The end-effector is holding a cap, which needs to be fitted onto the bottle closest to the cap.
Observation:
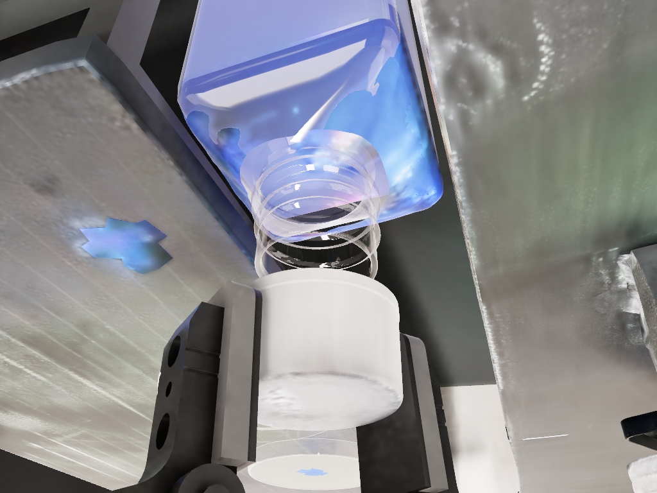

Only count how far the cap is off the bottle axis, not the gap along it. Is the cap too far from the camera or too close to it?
Too close to the camera, by 6 mm.
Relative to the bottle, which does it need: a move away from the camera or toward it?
away
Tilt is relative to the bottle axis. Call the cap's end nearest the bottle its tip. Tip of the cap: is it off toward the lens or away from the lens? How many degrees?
Toward the lens, 2°
